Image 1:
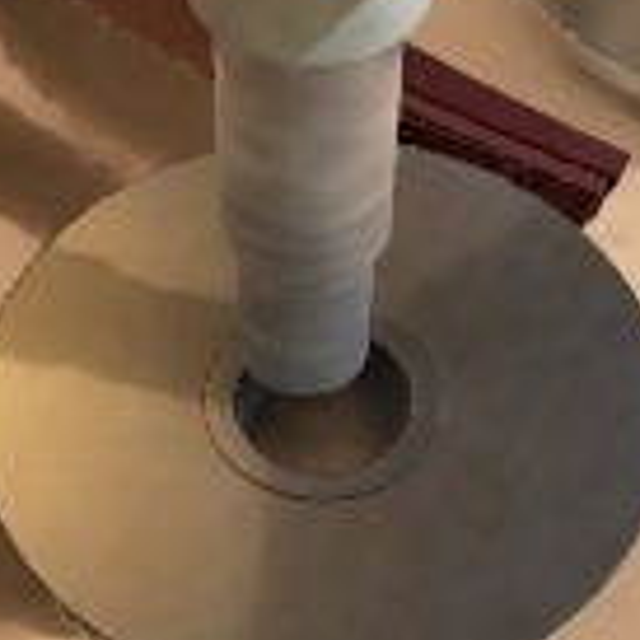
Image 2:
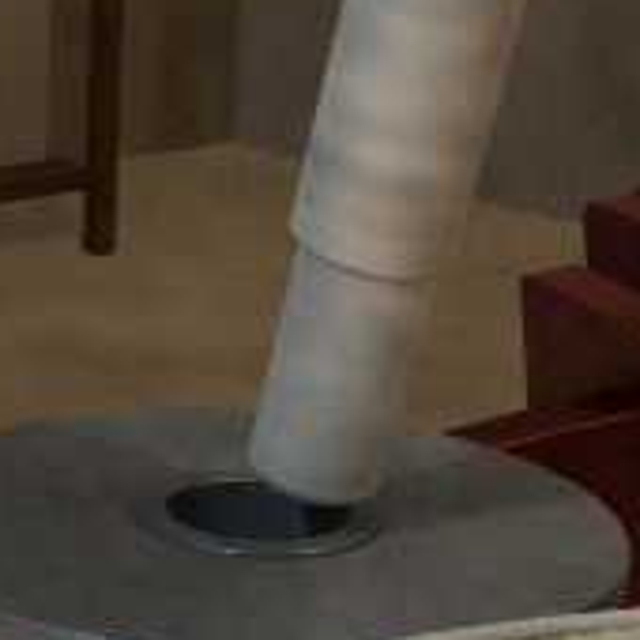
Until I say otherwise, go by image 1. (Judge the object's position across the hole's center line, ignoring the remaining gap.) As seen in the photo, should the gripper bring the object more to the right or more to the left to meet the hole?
It should bring it more to the right.
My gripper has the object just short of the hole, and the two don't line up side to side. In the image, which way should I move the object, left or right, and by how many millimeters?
Right, 1.7 mm
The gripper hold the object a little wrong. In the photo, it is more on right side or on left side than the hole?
Left side
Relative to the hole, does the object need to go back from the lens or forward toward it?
Forward toward the lens, 3.5 mm.
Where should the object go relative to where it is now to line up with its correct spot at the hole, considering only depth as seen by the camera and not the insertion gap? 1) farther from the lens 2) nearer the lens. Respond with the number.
2
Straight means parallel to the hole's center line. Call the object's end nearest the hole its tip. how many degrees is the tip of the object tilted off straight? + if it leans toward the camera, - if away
+12.4°
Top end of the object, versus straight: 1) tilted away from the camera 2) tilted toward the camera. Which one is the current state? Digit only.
1
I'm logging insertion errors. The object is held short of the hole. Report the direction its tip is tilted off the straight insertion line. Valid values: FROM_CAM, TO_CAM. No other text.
TO_CAM
